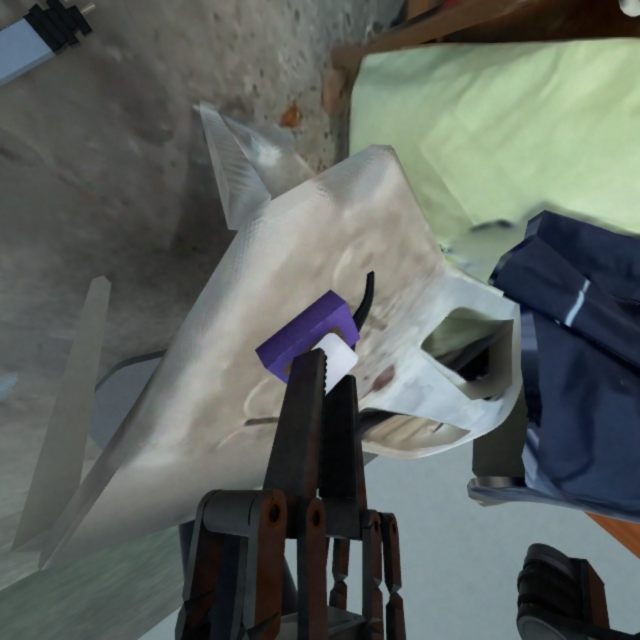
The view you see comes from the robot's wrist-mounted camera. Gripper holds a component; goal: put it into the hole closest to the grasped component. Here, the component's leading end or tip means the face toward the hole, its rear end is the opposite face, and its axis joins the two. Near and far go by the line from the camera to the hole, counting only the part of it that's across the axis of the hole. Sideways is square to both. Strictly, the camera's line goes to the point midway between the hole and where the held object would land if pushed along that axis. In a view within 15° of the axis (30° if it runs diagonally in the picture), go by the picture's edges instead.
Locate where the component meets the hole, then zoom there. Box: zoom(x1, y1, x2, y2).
zoom(260, 310, 360, 410)
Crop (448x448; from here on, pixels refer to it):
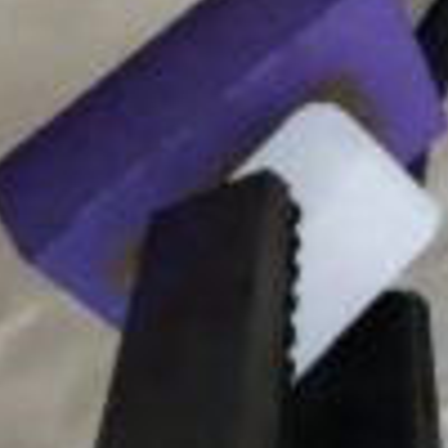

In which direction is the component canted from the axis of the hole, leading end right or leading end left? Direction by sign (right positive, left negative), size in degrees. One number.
0.7

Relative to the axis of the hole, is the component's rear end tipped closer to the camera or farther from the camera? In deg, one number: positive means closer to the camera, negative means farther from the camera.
15.8

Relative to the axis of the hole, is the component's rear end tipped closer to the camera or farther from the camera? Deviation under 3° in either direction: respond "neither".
Closer

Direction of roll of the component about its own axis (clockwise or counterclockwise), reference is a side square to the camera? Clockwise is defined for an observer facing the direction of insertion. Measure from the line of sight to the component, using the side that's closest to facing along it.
Counterclockwise

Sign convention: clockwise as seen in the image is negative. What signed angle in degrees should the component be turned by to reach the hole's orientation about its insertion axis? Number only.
-8.6

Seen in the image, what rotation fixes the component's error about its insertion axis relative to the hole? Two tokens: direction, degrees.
clockwise 8.6

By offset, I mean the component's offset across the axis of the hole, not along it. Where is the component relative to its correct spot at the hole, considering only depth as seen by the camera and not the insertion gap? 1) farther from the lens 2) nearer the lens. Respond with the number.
2

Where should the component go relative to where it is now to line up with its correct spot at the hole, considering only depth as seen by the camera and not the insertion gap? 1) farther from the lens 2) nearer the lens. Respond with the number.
1

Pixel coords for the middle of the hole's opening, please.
[258, 209]

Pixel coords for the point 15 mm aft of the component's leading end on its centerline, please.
[313, 282]

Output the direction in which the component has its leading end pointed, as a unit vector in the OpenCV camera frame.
[-0.42, -0.38, 0.83]

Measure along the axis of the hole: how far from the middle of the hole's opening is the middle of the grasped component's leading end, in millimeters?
5.9 mm

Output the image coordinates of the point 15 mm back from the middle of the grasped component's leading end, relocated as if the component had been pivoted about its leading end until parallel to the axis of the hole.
[325, 295]

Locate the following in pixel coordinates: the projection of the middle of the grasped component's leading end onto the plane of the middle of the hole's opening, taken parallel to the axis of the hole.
[248, 200]
